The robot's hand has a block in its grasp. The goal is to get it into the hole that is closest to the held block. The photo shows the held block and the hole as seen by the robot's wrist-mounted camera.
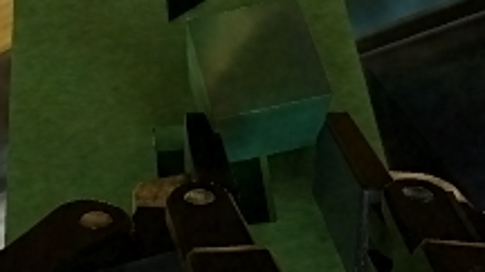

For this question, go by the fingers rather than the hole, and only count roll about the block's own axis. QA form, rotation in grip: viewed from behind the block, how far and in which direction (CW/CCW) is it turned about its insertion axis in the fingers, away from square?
11° CCW
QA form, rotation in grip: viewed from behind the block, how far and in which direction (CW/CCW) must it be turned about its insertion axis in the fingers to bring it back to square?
11° CW
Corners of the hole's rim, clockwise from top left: (152, 127), (260, 117), (277, 222), (160, 232)
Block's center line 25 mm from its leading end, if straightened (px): (256, 53)
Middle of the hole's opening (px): (212, 172)
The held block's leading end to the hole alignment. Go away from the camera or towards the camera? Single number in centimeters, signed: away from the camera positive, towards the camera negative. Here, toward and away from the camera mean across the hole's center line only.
-1.27
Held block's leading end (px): (250, 108)
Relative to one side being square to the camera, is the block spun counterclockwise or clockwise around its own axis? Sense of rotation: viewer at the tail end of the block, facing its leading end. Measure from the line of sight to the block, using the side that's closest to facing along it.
Counterclockwise
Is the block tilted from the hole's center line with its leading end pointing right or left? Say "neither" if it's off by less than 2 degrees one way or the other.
neither
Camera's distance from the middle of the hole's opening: 18.3 cm
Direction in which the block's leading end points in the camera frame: [0.05, 0.51, 0.86]
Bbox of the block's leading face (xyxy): [187, 54, 317, 167]
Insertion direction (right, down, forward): [0.06, 0.53, 0.85]
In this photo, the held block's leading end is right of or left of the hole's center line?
Right
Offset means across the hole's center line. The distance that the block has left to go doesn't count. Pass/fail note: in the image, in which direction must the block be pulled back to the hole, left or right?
Left
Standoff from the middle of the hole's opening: 1.10 cm
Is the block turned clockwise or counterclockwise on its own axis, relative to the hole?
Counterclockwise
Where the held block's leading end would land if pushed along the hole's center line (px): (248, 128)
